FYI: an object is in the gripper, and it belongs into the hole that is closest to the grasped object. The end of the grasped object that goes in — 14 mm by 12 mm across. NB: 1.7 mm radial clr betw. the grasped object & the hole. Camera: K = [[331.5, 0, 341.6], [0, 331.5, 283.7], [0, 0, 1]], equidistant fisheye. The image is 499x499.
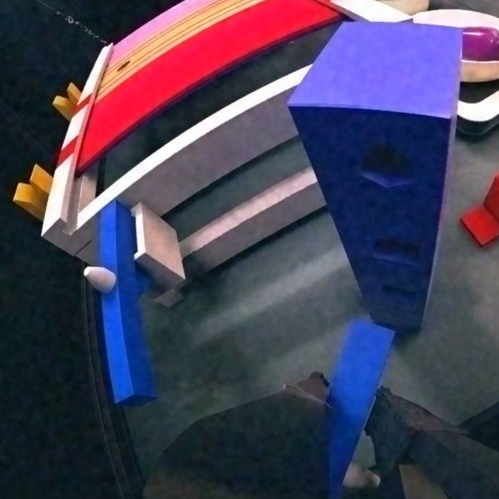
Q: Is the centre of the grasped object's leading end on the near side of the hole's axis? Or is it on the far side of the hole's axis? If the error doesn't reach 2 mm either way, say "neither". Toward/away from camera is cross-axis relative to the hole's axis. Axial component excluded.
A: Far side

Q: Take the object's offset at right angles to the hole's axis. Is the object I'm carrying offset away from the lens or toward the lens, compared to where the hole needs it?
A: It's offset away from the lens.

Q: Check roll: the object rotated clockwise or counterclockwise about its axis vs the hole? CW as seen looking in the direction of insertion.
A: Clockwise

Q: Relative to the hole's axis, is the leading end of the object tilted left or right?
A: Right

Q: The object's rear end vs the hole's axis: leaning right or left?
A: Left

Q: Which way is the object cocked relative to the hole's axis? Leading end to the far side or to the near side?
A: Near side
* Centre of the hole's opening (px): (393, 251)
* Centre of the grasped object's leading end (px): (372, 325)
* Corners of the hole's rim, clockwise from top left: (366, 235), (419, 246), (418, 266), (371, 256)
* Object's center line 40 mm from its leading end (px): (335, 433)
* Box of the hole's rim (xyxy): [366, 235, 419, 266]
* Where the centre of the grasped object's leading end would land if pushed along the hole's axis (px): (390, 263)
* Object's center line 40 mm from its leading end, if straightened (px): (338, 437)
